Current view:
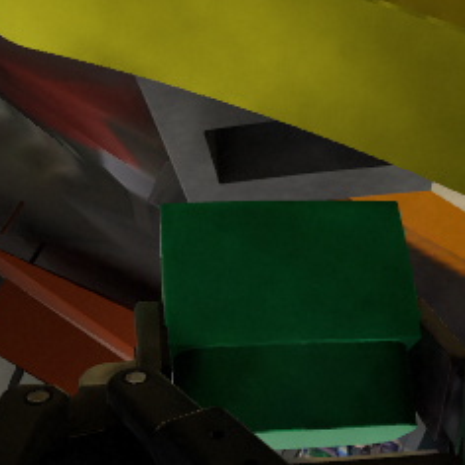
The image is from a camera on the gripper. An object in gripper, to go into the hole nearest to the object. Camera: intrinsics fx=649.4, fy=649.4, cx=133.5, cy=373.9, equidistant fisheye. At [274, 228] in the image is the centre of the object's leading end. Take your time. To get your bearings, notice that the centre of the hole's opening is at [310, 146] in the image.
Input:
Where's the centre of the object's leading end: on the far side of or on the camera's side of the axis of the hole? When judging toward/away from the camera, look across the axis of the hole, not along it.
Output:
Camera's side
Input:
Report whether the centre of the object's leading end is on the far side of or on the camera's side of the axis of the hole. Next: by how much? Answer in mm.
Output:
Camera's side, 18 mm
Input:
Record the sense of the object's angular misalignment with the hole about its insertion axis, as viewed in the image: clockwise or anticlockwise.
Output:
clockwise
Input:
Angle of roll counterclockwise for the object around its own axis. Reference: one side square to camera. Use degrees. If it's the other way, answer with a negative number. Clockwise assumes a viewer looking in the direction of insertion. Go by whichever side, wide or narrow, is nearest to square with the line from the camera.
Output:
-12
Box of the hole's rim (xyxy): [203, 107, 413, 184]
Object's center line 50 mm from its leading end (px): [293, 407]
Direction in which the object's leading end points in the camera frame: [-0.03, -0.96, 0.27]
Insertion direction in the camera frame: [-0.02, -0.97, 0.26]
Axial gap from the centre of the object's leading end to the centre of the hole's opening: 37 mm
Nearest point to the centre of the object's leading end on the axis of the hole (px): [327, 250]
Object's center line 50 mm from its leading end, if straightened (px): [292, 408]
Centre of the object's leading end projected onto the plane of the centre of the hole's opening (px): [259, 120]
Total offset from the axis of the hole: 23 mm
